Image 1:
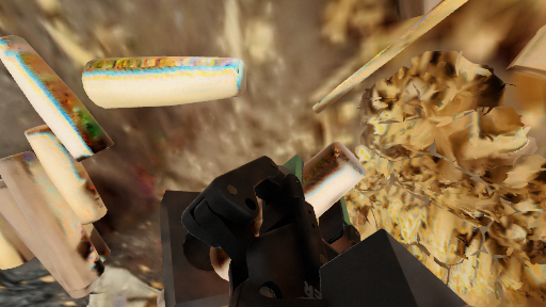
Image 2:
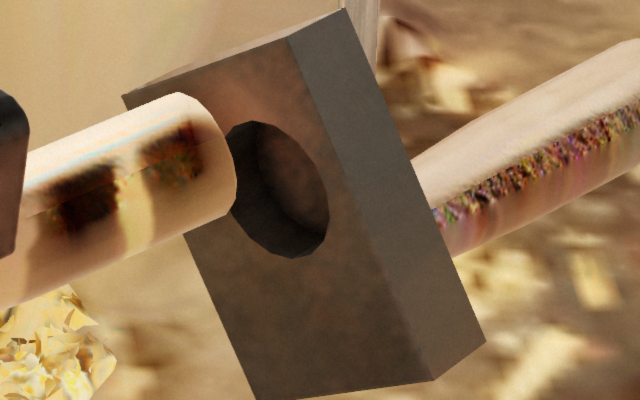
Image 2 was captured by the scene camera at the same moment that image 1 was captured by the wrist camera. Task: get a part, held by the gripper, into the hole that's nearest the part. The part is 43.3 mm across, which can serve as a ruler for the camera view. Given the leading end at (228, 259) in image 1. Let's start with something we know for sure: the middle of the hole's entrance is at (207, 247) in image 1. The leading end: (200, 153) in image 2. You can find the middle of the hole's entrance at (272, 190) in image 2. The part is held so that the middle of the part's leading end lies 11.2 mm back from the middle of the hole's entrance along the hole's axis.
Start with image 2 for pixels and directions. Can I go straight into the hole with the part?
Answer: No. Swing the part's rear end 5 deg toward the bottom of the picture and 12 deg nearer to the camera, pivoting on its leading end. Shift the part 22.3 mm toward the bottom of the picture and 9.8 mm nearer to the camera. Then push it straight in.
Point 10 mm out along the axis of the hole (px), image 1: (211, 241)
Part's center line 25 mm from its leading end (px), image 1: (244, 245)
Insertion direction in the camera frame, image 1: [-0.48, 0.75, 0.47]
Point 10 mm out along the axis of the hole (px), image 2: (252, 202)
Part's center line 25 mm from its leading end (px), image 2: (136, 180)
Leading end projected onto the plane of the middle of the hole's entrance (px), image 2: (222, 140)
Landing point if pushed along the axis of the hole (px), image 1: (224, 265)
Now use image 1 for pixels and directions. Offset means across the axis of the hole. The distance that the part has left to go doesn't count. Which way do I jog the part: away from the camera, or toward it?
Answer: away
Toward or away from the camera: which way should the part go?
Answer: Away from the camera
